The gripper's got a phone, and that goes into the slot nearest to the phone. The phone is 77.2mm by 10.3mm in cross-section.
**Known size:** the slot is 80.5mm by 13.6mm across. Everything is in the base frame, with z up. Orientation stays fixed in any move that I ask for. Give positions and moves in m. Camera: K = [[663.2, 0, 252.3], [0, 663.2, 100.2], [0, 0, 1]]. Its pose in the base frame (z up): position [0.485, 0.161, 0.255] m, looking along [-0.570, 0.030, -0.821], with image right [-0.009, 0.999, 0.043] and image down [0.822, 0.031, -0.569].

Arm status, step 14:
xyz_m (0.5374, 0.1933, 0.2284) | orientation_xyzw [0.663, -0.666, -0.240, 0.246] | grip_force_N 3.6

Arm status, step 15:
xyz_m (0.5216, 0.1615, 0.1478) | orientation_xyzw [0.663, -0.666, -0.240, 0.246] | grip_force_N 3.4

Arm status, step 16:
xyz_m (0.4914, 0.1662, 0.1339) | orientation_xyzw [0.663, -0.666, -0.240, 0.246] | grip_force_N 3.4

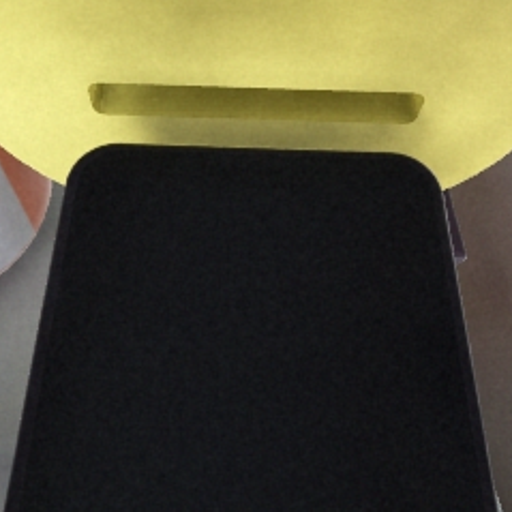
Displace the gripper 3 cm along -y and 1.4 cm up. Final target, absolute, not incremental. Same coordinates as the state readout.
(0.4914, 0.1362, 0.1479)
